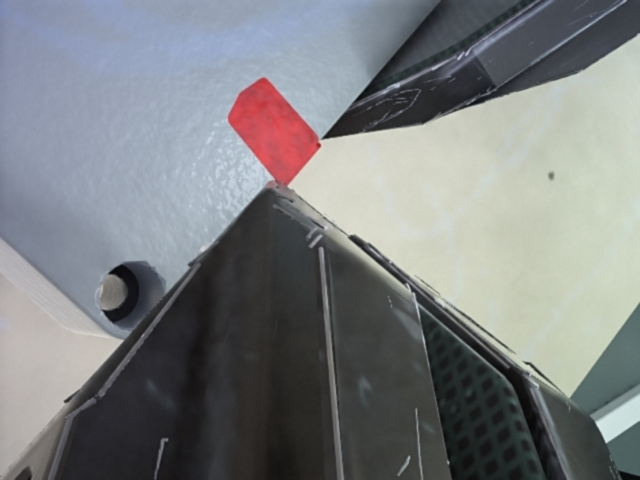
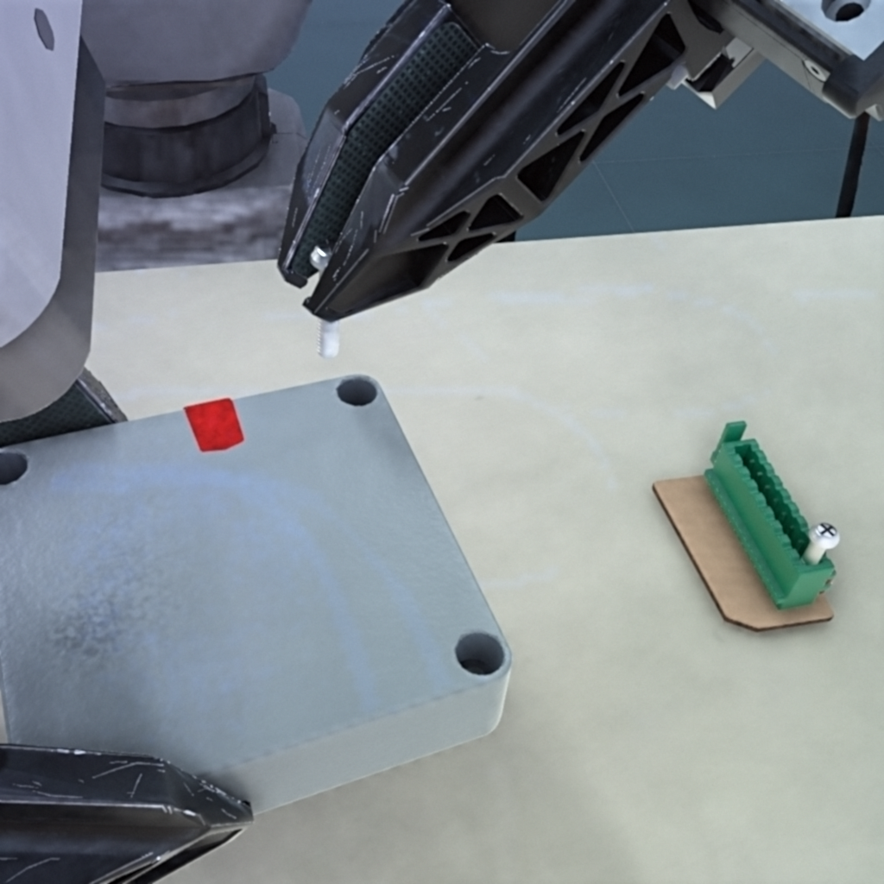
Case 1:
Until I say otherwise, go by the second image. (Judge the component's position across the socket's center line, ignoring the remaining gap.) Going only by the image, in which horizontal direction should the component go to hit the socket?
Rightward
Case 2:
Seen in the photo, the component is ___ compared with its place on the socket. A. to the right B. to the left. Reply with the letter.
B
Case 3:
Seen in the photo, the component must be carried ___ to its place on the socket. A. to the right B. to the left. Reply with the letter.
A
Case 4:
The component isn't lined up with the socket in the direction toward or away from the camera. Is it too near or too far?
Too near
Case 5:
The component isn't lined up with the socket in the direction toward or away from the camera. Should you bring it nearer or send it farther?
Farther
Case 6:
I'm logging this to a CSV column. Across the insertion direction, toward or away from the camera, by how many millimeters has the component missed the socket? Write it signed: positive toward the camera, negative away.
1.9
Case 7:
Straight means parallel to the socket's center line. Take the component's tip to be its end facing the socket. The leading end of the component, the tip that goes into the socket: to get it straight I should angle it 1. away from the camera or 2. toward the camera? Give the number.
1
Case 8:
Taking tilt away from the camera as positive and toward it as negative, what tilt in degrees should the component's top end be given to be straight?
-4.2°
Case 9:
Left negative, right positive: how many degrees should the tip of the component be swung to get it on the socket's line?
2.0°
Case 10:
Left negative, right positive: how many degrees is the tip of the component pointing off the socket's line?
-2.0°
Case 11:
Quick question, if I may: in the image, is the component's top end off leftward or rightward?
It is off 2.0° rightward.
